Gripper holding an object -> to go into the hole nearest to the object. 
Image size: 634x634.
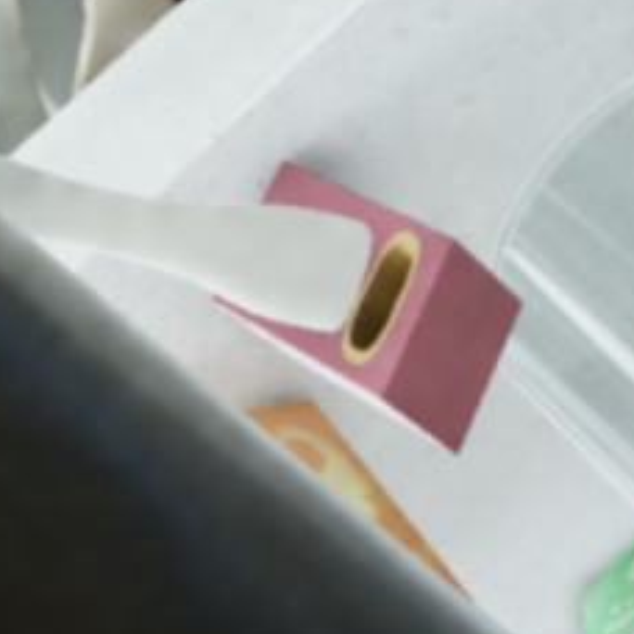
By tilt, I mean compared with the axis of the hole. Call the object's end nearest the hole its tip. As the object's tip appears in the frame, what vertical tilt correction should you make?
Tip tilted down
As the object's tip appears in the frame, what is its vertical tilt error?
Tip tilted up
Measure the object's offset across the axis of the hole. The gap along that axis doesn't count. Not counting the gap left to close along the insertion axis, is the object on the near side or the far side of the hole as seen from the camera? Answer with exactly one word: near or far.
near
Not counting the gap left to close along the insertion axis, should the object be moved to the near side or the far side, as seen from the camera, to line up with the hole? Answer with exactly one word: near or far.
far
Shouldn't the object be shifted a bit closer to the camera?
No
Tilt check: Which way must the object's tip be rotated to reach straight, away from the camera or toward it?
The tip must be rotated 5.6° toward the camera.
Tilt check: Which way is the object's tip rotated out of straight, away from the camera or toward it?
The tip is rotated 5.6° away from the camera.
